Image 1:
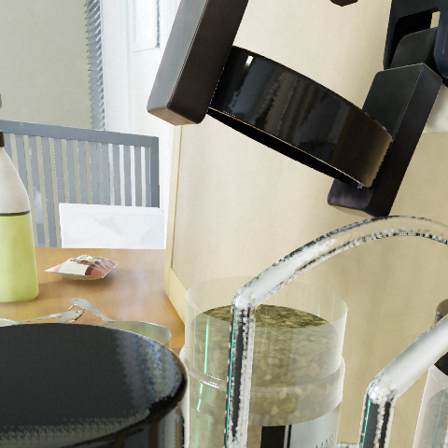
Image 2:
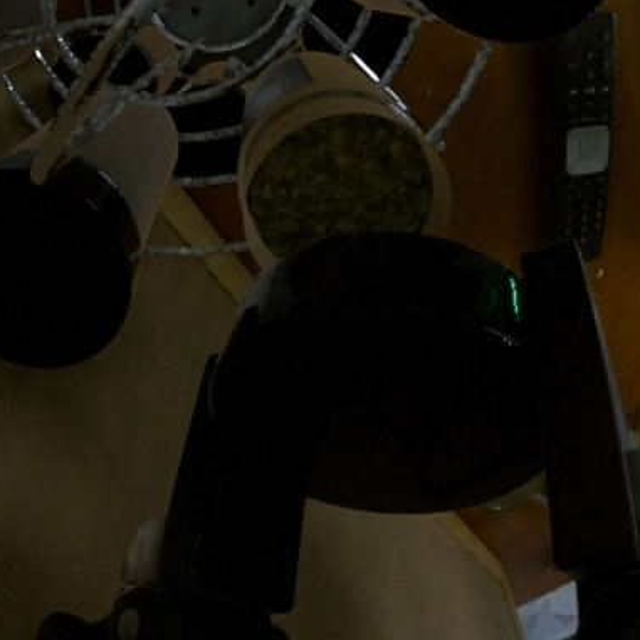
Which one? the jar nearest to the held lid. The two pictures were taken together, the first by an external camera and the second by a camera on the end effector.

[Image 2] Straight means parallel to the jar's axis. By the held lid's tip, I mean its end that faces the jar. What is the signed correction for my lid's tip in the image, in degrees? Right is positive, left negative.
-19°

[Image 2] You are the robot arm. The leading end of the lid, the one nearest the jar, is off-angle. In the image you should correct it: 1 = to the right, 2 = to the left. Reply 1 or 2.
2

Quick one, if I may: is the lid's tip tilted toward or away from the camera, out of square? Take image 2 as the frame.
Toward

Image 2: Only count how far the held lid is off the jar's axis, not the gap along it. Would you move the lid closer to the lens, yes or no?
Yes

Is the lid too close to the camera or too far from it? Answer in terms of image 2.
Too far

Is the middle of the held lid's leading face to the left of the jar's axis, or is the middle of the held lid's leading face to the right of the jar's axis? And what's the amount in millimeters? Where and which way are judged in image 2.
Left, 2 mm

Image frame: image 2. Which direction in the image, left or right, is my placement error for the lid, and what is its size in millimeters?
Left, 2 mm
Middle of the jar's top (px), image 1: (266, 328)
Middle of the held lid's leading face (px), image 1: (283, 149)
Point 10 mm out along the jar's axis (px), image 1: (269, 290)
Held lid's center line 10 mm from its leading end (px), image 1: (300, 107)
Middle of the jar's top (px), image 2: (344, 200)
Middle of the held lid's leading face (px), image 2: (392, 364)
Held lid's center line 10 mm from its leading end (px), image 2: (387, 424)
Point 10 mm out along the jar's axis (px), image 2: (352, 221)
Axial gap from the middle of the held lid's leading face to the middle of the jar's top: 43 mm
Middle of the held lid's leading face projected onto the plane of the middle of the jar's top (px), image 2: (344, 230)
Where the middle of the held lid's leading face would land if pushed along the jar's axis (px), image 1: (271, 319)

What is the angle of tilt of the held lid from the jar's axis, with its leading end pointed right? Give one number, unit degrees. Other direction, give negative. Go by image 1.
-18
